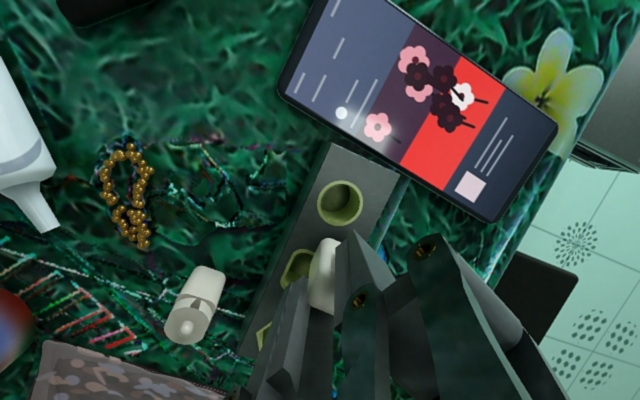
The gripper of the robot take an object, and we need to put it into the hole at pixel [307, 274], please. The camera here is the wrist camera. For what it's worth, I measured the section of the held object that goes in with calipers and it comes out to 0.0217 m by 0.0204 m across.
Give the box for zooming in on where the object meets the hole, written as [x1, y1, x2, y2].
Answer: [250, 180, 420, 350]
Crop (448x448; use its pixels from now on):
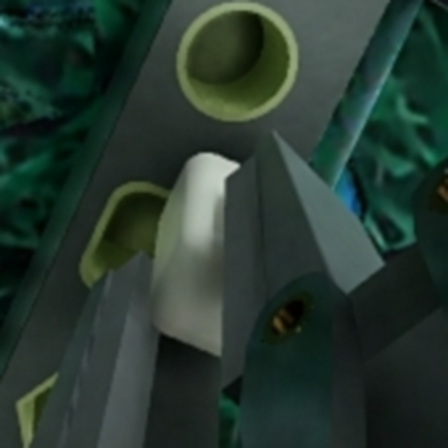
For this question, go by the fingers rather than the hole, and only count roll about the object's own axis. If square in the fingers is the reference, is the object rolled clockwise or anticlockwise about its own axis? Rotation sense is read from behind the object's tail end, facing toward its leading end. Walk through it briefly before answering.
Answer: Across its leading end, its midline runs from [172, 190] to [261, 227]
Square in the fingers, that would run from [183, 176] to [249, 241]
So it's rolled about 23° anticlockwise
Answer: Anticlockwise
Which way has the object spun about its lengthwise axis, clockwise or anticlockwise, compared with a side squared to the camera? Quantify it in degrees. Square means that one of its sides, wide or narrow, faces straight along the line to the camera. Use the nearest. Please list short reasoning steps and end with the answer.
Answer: Across its leading end, its midline runs from [172, 190] to [261, 227]
Square to the camera, that would run from [168, 211] to [265, 206]
So it's rolled about 28° clockwise
Answer: 28° clockwise
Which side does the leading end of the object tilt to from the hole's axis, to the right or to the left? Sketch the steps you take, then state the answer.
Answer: Leading end at [217, 209]
30 mm back along its center line: [221, 288]
If it were straight, that would be at [249, 286]
The difference has a component of 27.2 px to the left
At about 5.97 px/mm, that's 27.2 / 5.97 = 4.6 mm
Its tail end leans asin(4.6 / 30) = 9° that way, so its leading end points to the right
Answer: Right
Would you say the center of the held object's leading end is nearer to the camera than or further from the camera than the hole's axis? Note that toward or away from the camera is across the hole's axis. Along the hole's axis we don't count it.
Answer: Nearer
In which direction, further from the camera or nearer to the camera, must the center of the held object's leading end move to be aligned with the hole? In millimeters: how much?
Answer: 5.5 mm further
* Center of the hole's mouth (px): [150, 247]
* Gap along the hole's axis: 3.3 mm
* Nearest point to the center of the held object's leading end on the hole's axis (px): [152, 255]
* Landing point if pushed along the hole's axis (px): [214, 202]
